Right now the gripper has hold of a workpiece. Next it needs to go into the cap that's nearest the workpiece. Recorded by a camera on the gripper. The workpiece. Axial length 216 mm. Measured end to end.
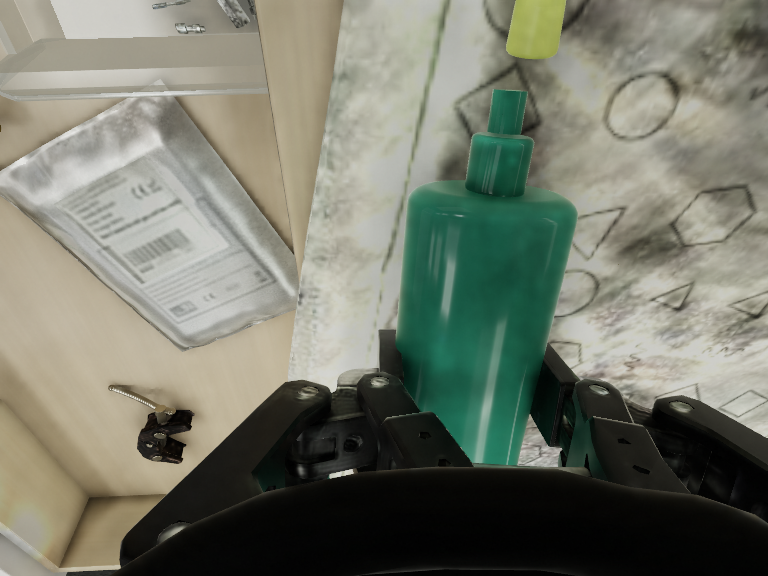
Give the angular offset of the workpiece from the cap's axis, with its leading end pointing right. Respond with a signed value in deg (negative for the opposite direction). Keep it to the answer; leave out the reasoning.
-1
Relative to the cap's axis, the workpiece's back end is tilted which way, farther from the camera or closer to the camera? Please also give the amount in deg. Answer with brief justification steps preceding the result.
Leading end at [510, 90]
50 mm back along its center line: [481, 273]
If it were straight, that would be at [483, 251]
The difference has a component of 26.4 px closer to the camera
At about 1.95 px/mm, that's 26.4 / 1.95 = 13.5 mm
Its back end leans asin(13.5 / 50) = 16° that way, so its leading end points farther from the camera
Final answer: 16° closer
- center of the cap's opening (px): [530, 53]
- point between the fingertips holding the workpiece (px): [456, 354]
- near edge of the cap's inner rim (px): [530, 58]
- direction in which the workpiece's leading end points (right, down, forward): [0.06, -0.90, -0.43]
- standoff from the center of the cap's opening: 8.8 mm
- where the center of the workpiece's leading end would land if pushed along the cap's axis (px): [516, 52]
